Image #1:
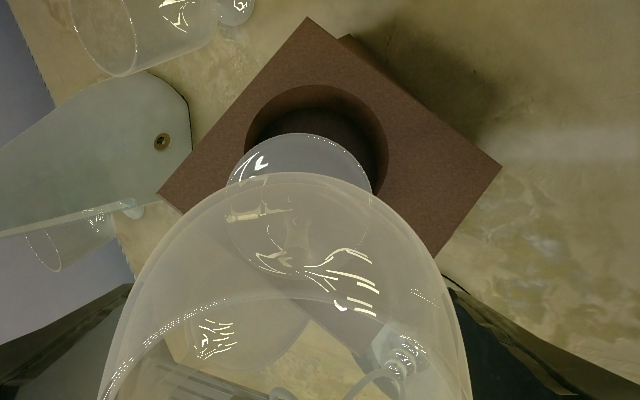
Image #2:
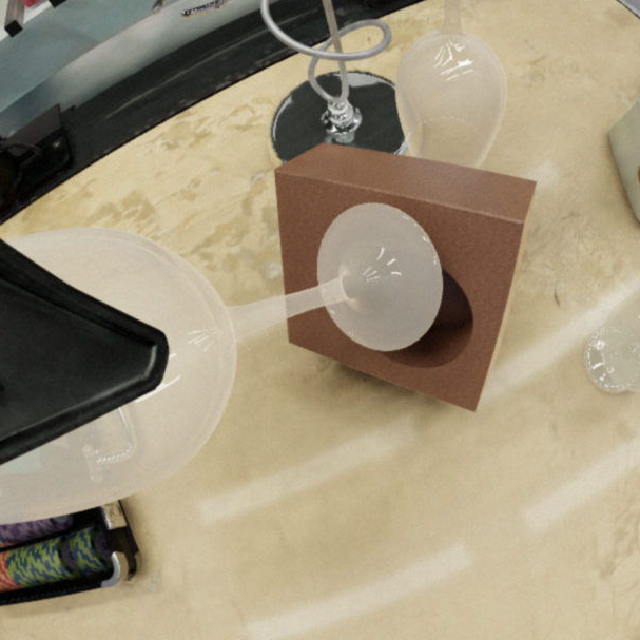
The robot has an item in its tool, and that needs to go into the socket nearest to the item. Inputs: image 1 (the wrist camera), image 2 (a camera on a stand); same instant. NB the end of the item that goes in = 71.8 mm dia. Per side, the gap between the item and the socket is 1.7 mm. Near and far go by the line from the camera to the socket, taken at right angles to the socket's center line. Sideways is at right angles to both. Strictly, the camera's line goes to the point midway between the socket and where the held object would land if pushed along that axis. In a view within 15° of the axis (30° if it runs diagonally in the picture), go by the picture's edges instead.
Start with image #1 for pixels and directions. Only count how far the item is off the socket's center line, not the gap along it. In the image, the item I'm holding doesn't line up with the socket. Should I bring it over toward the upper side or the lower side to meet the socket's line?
upper
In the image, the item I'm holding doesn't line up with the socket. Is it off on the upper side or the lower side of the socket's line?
lower
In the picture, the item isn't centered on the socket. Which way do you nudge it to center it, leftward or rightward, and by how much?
Rightward, 9 mm
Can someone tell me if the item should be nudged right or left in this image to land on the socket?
It should be nudged right.
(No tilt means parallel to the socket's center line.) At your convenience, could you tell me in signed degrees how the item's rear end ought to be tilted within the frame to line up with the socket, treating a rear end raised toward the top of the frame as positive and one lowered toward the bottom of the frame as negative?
+20°
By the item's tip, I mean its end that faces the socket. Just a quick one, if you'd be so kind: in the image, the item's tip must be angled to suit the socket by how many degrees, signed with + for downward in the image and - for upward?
+20°
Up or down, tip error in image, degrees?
Up 20°
